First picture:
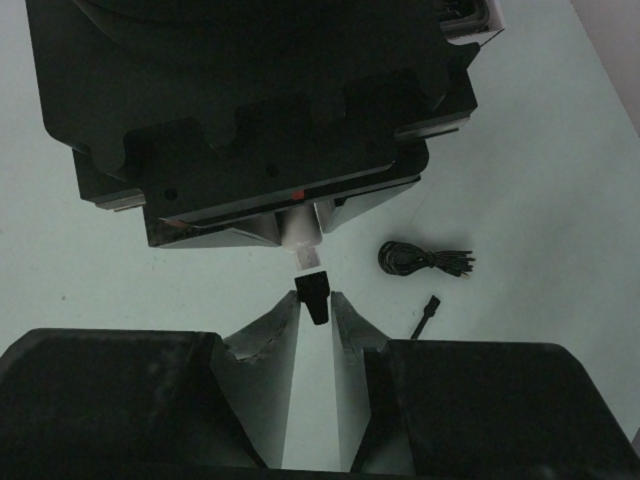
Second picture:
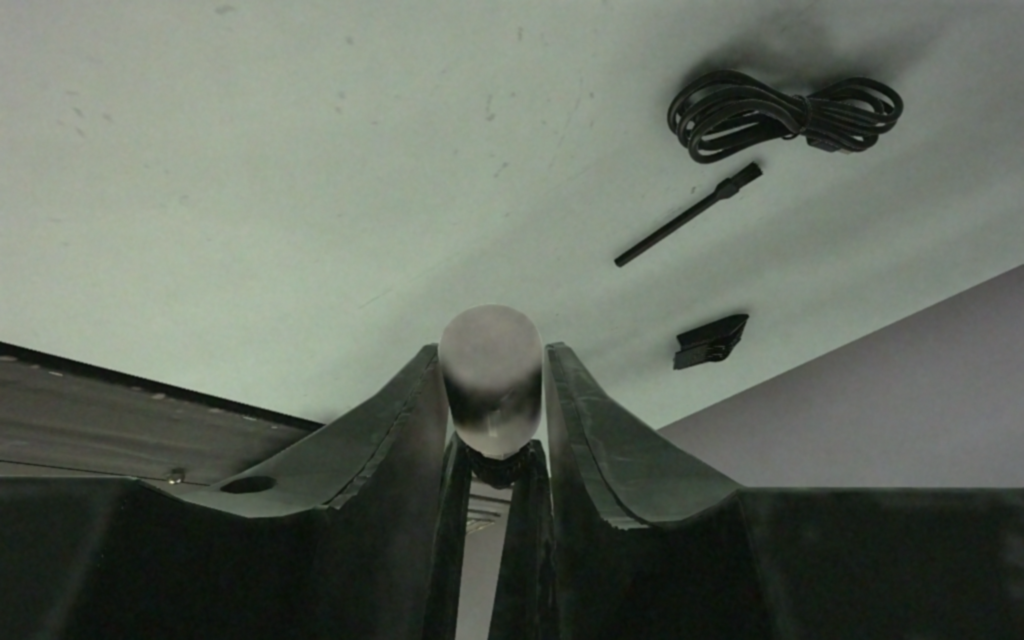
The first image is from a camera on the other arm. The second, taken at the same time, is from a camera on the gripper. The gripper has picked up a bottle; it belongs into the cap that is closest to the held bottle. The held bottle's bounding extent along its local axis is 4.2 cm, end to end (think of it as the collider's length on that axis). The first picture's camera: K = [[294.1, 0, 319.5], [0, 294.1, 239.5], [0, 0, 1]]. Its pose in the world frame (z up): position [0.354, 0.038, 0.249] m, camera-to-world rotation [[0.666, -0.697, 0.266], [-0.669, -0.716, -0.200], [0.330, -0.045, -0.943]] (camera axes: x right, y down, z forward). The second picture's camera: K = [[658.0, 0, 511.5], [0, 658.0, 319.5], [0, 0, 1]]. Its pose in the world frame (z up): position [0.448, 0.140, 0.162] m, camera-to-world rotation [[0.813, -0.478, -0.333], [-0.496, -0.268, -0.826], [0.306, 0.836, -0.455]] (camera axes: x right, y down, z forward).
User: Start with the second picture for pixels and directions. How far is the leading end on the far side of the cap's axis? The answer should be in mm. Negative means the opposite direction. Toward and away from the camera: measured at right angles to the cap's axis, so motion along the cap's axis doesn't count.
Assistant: -0.4
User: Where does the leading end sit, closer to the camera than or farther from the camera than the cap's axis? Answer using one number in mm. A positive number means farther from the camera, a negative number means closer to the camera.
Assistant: -0.4
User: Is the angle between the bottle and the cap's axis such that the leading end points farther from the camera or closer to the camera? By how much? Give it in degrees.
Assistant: 0°
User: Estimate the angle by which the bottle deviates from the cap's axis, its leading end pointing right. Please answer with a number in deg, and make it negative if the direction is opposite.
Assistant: 1
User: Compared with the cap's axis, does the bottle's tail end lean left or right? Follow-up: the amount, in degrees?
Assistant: Left, 1°
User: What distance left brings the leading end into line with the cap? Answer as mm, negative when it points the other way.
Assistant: 0.4
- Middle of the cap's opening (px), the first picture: (309, 274)
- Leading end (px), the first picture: (309, 268)
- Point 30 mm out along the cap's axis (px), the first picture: (295, 214)
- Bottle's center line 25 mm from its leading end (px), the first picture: (296, 219)
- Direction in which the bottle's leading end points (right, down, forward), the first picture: [0.25, 0.96, -0.09]
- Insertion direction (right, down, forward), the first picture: [0.24, 0.97, -0.09]
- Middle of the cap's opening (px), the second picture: (497, 440)
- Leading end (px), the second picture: (499, 437)
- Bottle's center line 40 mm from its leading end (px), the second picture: (490, 346)
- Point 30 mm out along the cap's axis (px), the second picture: (493, 378)
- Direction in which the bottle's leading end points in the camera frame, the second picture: [0.03, 0.58, 0.81]
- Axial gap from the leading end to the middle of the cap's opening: 2.7 mm
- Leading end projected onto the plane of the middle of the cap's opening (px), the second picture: (499, 441)
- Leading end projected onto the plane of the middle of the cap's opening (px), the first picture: (310, 274)
